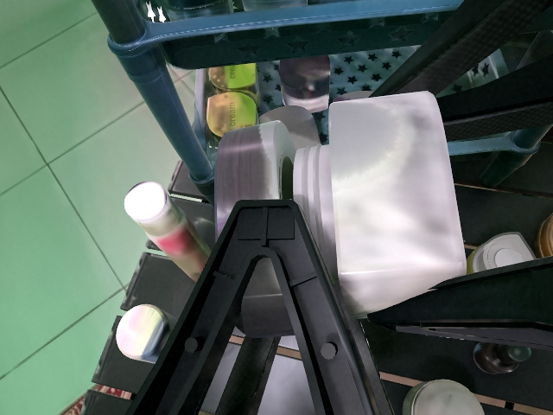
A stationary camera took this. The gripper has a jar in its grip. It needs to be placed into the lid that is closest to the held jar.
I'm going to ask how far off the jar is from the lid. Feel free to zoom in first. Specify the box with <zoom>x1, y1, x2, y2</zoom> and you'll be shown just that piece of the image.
<zoom>180, 30, 490, 340</zoom>
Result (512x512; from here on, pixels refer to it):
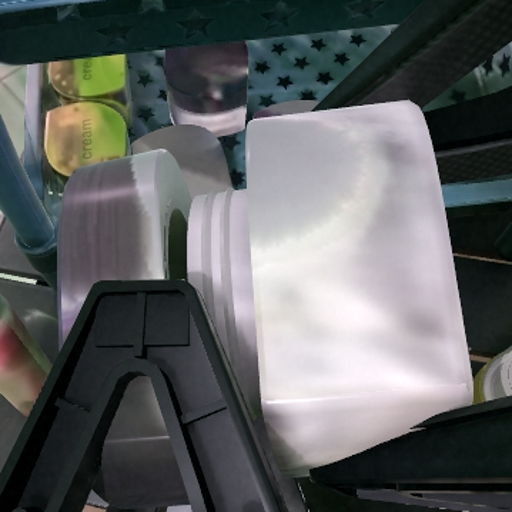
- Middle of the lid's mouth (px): (196, 325)
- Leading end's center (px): (210, 306)
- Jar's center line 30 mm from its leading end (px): (406, 287)
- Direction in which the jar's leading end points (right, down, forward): [-0.97, 0.10, 0.23]
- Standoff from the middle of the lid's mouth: 2.6 mm
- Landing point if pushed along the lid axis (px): (194, 308)

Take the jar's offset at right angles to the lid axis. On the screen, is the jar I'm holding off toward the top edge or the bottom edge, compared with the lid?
top

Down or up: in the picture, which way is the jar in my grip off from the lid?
up

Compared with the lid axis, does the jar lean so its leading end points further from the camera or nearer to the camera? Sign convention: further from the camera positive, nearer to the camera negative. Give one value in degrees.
2
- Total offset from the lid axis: 2.9 mm
